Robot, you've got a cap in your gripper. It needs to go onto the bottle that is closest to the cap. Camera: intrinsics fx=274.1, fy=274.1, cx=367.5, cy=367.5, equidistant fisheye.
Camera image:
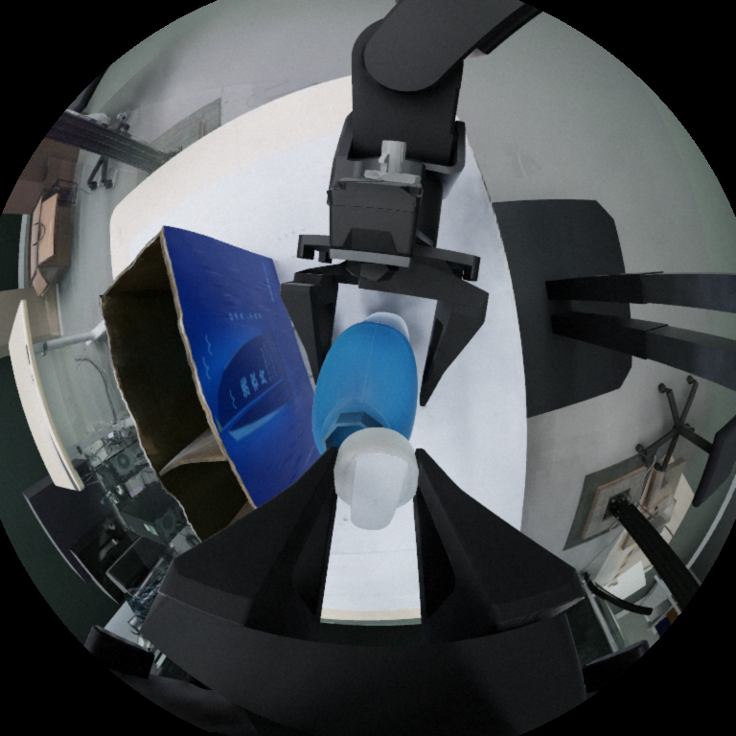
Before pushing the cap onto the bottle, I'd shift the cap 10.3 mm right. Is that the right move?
Not yet. That move goes the wrong way. Swing the cap's rear end 5 degrees left and 3 degrees toward the camera, pivoting on its leading end. Move the cap 10.3 mm left. Then push it straight on.
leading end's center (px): (376, 460)
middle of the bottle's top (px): (352, 449)
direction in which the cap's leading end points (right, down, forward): [0.03, -0.30, 0.95]
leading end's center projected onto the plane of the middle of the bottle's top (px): (376, 457)
